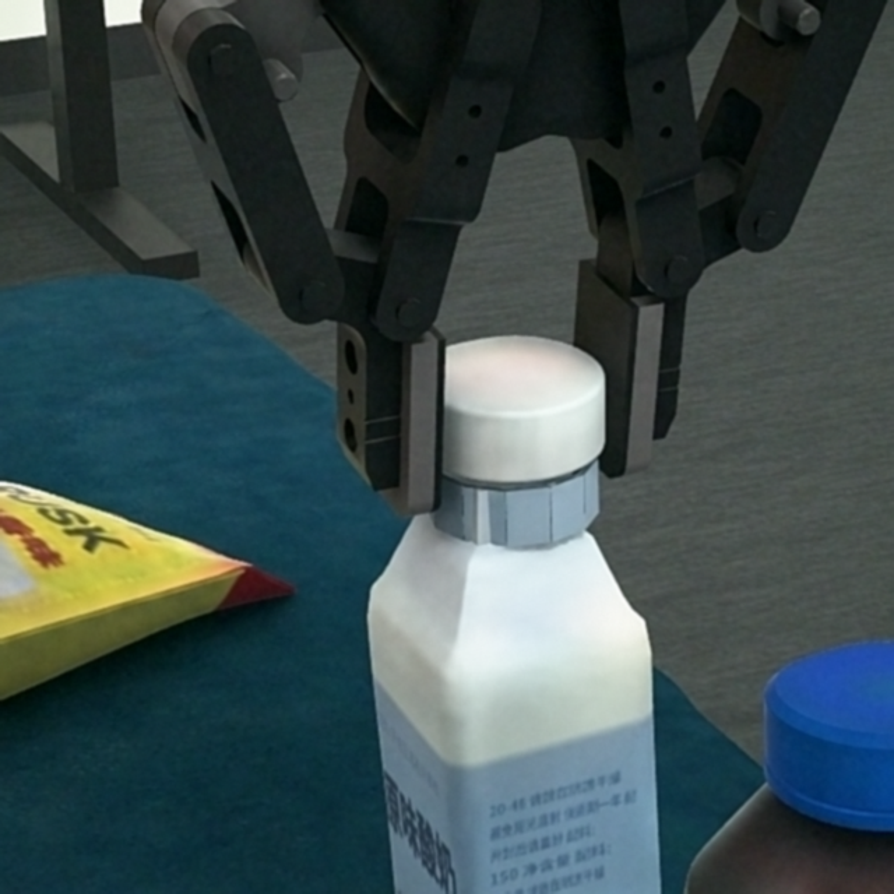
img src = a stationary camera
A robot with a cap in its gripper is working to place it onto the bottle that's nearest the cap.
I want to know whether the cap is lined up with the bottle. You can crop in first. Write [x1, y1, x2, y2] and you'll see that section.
[310, 310, 610, 610]
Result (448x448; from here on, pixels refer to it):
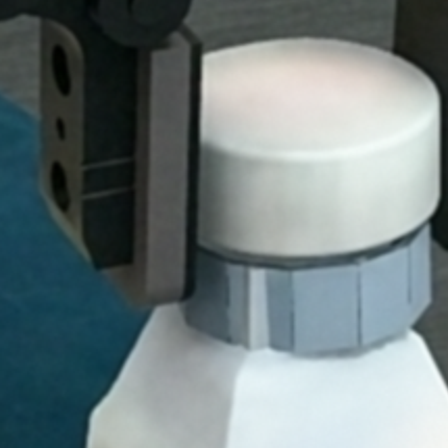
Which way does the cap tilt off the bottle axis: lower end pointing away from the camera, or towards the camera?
Away
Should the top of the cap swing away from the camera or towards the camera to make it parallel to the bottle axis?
Away
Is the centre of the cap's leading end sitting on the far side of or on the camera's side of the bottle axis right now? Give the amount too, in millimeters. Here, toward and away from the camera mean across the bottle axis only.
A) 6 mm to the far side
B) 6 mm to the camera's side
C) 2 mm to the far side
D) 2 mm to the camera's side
C
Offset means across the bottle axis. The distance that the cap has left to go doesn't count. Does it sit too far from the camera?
Yes.
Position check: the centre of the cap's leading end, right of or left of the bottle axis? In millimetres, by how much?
0 mm
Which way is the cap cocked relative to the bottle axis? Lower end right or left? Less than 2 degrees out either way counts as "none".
none
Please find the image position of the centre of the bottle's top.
(299, 220)
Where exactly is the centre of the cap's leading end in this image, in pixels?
(296, 195)
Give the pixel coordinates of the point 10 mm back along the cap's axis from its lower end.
(296, 123)
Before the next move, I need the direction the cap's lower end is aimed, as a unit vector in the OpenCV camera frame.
[0.01, 0.90, 0.43]
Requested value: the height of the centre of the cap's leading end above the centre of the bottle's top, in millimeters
3
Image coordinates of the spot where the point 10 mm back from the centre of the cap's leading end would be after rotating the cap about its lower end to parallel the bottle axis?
(294, 121)
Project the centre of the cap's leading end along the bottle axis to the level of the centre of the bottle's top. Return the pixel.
(297, 214)
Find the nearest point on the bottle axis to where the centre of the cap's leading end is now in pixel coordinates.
(299, 202)
